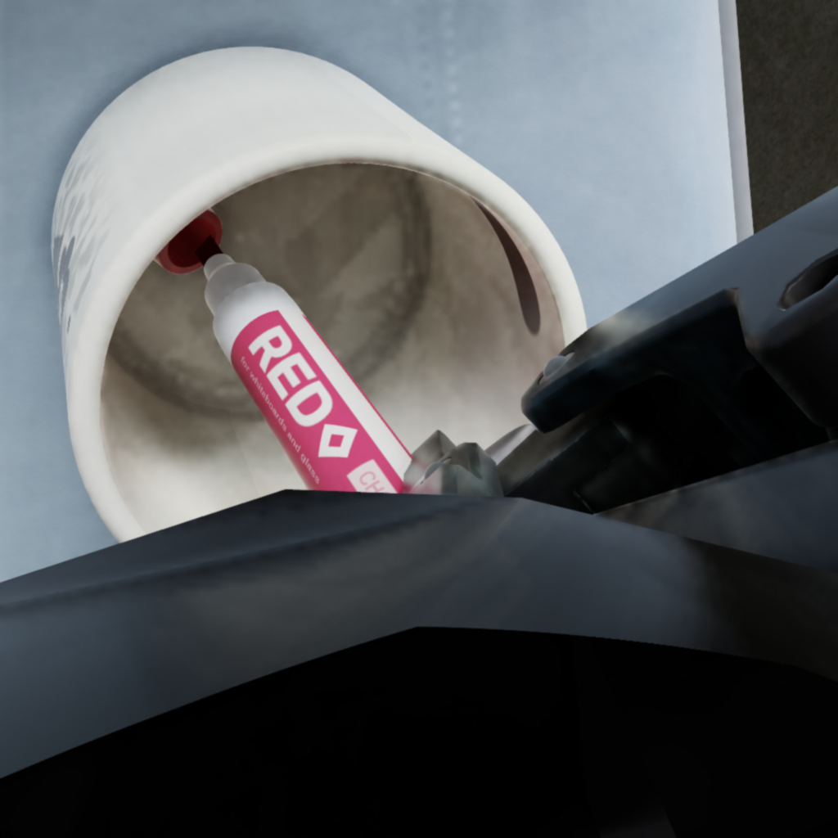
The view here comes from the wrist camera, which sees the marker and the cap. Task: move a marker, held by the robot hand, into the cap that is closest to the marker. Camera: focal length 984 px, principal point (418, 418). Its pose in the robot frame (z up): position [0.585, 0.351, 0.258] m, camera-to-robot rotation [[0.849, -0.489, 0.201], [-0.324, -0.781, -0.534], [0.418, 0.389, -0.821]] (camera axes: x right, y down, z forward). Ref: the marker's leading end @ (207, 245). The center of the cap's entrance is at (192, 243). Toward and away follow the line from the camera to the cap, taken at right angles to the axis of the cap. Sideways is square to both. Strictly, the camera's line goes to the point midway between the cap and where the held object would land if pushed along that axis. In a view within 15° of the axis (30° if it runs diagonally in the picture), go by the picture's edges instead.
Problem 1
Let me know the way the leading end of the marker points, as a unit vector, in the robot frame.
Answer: [0.01, 0.33, -0.94]
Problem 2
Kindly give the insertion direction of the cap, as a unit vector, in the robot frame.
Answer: [-0.18, 0.45, -0.87]
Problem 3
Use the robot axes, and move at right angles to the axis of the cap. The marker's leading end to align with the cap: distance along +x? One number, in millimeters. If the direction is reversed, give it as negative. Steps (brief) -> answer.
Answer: Move down in the image ≈ 1.8 mm, along [-0.94, -0.34, 0.02]
Move farther from the camera ≈ 11.1 mm, along [0.29, -0.82, -0.49]
x: 1.8 × -0.94 + 11.1 × 0.29 = 1.5 mm
Answer: 1.5
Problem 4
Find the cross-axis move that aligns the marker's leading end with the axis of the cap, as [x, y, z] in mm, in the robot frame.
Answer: [1.5, -9.8, -5.4]
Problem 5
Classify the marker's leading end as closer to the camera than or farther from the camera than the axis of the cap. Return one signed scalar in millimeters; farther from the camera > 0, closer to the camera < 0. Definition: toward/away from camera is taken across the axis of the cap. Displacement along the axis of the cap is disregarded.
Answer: -11.1
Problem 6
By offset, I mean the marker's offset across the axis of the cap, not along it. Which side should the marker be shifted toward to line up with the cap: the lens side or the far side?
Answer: the far side
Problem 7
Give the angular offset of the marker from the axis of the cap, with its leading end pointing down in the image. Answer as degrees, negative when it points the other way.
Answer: -8
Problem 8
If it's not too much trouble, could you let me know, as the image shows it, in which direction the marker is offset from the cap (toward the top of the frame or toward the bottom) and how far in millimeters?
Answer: Toward the top of the frame, 1.8 mm
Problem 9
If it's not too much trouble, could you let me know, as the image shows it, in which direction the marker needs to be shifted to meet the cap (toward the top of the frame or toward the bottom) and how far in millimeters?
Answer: Toward the bottom of the frame, 1.8 mm
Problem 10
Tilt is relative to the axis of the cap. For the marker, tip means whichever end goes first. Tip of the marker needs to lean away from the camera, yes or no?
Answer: No
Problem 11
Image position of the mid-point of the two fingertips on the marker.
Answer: (420, 536)
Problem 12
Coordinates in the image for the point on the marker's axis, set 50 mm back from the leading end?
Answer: (312, 398)
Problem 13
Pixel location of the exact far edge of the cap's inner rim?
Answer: (206, 256)
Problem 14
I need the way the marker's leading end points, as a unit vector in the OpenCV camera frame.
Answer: [-0.49, -0.63, 0.60]
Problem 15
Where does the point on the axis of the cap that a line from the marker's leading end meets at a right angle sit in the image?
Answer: (227, 276)
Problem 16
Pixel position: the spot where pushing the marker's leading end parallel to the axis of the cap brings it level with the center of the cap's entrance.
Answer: (170, 211)
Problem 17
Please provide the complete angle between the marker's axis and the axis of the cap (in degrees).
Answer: 14 degrees
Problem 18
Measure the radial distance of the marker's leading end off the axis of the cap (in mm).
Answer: 11.2 mm
